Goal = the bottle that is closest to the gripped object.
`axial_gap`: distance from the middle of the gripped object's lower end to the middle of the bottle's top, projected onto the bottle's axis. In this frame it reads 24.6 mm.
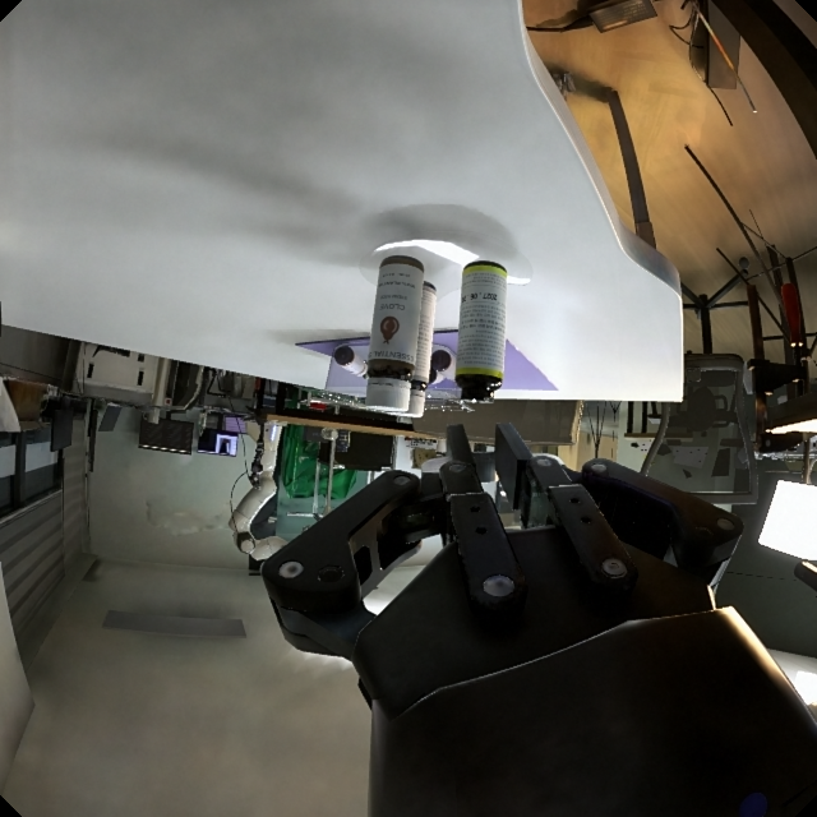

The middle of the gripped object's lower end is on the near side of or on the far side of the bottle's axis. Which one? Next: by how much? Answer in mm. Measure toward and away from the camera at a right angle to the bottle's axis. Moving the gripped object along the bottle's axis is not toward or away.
Hard to tell from this view: somewhere between 23.0 mm to the near side and 1.0 mm to the near side. I'd look again from closer, or from another side.
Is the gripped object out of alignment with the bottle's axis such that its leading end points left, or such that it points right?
Left
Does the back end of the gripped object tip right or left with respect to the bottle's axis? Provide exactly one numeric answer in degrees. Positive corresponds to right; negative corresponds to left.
7
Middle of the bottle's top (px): (477, 400)
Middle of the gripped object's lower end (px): (475, 452)
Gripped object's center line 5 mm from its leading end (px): (476, 462)
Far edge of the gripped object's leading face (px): (475, 451)
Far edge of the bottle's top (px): (476, 402)
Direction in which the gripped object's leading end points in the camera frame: [-0.02, -0.99, 0.10]
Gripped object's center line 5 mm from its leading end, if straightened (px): (474, 462)
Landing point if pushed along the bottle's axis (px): (480, 399)
